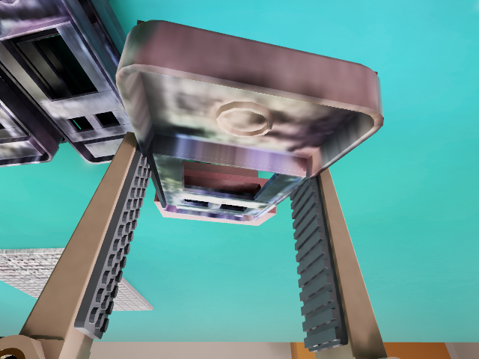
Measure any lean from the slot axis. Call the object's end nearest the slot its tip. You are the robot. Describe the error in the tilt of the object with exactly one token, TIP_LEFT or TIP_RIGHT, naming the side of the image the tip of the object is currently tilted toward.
TIP_LEFT
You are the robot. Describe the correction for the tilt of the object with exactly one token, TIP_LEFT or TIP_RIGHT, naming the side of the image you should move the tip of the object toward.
TIP_RIGHT
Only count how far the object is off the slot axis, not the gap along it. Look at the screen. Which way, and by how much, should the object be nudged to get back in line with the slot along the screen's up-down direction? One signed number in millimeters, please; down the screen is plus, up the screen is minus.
-13.7 mm
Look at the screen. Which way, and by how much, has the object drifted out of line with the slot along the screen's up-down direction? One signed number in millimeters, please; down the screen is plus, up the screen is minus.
+13.7 mm
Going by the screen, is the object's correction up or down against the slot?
The correction is up on the screen.
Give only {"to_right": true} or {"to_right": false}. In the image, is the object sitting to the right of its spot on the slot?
{"to_right": false}
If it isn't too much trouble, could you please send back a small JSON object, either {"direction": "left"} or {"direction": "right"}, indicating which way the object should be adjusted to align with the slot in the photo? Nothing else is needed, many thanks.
{"direction": "right"}
